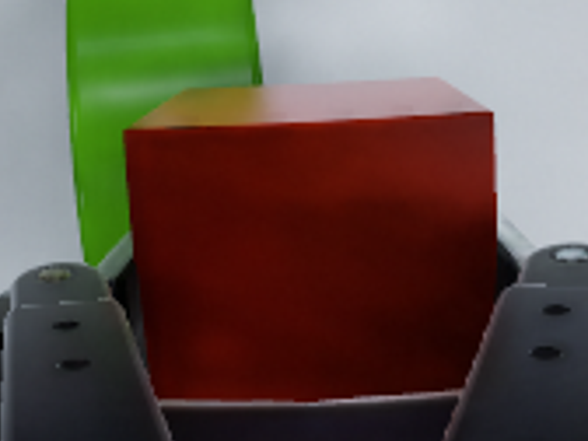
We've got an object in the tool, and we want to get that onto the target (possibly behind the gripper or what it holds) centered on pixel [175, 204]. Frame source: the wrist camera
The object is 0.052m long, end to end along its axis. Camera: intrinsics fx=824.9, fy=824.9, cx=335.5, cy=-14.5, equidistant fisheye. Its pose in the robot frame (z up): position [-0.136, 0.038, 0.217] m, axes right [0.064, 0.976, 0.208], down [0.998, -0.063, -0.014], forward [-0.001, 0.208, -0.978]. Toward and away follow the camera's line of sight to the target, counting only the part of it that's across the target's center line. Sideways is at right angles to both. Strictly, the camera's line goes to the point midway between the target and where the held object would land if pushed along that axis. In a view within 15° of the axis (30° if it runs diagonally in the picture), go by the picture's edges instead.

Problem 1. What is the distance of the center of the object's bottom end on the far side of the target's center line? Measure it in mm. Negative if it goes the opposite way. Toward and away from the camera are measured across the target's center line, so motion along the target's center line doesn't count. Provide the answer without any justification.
10.0
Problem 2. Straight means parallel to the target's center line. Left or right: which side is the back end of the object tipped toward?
Left
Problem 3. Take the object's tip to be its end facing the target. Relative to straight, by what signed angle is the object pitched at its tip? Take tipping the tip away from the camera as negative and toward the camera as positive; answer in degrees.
-4.3°
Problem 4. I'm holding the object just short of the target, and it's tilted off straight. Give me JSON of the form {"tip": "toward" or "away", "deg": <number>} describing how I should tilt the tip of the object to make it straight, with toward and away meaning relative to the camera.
{"tip": "toward", "deg": 4.3}
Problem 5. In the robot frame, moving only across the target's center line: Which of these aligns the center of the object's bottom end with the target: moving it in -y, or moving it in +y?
-y
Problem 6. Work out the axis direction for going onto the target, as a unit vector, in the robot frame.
[0.00, 0.00, -1.00]
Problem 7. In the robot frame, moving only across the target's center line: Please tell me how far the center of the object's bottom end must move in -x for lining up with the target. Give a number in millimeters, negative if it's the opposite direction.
2.0
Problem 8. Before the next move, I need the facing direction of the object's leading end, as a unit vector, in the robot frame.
[0.02, 0.19, -0.98]
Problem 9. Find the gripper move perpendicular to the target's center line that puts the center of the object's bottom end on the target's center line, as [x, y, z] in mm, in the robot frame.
[-2.0, -27.8, 0.0]
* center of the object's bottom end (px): [317, 208]
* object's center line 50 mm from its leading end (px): [315, 294]
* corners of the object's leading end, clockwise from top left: [182, 88], [439, 75], [447, 316], [201, 328]
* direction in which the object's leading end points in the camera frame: [-0.02, 0.02, 1.00]
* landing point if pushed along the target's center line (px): [311, 200]
